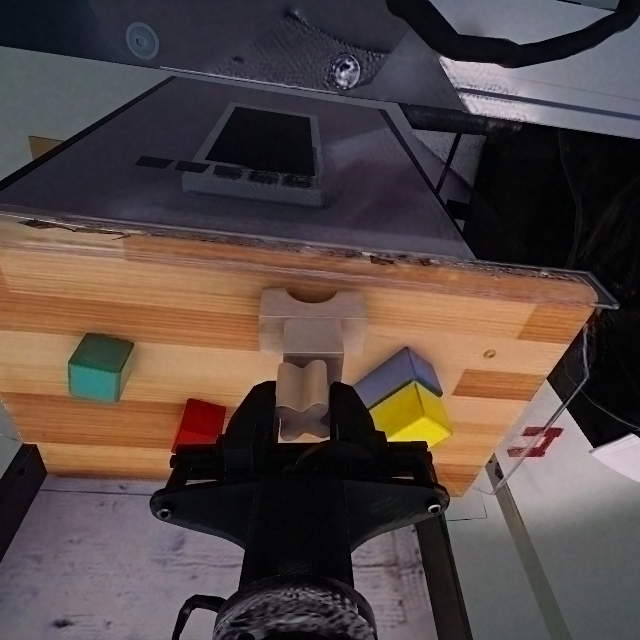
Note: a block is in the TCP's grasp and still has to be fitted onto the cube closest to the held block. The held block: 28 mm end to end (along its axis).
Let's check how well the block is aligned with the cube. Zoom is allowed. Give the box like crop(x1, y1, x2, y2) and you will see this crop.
crop(220, 330, 370, 480)
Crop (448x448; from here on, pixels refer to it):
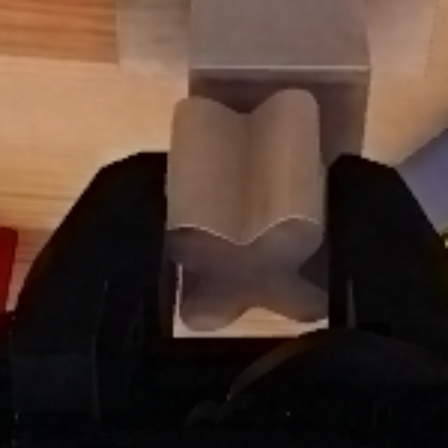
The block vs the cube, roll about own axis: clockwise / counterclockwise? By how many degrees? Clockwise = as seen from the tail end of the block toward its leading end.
Counterclockwise, 9°
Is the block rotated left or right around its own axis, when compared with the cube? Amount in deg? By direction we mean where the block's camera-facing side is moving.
Left, 9°
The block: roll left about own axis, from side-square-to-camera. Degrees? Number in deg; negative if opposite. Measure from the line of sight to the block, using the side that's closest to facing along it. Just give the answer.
8
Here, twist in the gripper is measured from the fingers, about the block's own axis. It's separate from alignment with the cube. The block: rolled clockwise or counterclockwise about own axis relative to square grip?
Counterclockwise
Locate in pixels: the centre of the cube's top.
(277, 131)
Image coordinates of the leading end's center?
(251, 144)
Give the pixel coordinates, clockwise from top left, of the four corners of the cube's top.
(187, 66), (374, 68), (359, 190), (188, 189)
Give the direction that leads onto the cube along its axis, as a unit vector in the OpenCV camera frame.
[-0.04, -0.62, 0.78]
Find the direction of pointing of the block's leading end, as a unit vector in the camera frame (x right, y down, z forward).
[-0.02, -0.59, 0.81]
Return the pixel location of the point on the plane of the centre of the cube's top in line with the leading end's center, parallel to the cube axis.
(251, 130)
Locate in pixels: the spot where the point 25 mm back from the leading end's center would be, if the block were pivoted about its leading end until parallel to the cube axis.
(252, 265)
